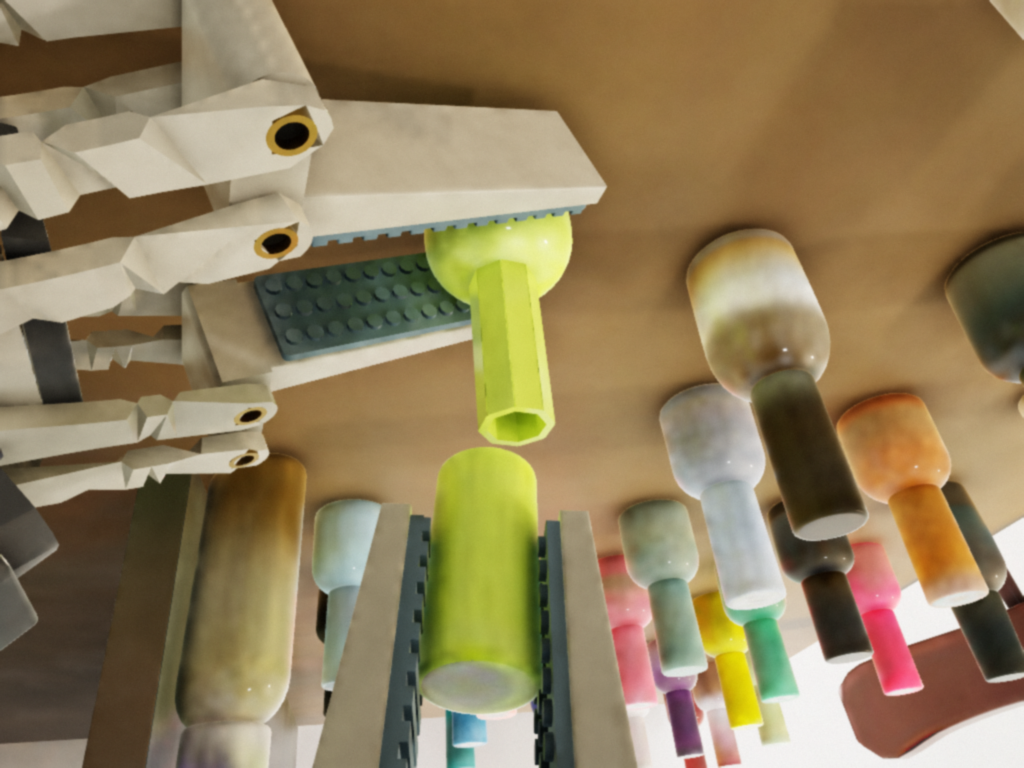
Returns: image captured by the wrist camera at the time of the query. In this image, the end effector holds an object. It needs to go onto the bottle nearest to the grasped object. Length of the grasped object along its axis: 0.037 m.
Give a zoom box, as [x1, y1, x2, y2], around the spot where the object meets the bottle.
[310, 308, 770, 768]
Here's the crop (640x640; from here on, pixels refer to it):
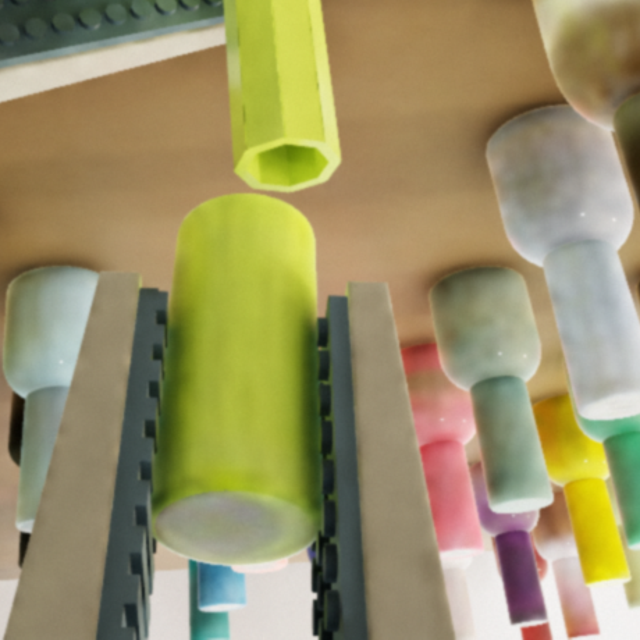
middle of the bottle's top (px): (287, 166)
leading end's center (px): (246, 236)
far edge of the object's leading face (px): (250, 279)
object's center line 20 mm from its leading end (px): (240, 378)
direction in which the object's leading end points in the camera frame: [0.01, -0.67, 0.74]
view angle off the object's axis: 49°
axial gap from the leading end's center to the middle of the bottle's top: 0.58 cm
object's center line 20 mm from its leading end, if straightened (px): (258, 397)
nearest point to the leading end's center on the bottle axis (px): (292, 208)
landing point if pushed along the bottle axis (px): (243, 195)

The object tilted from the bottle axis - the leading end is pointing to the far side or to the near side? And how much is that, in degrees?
13° to the far side

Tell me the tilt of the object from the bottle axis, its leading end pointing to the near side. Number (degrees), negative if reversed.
-13

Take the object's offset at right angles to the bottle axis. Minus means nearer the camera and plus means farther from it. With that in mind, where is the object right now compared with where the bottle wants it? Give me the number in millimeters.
+6.1 mm

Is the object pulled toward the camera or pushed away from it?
pushed

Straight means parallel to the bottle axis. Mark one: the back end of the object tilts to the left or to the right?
left
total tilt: 14°
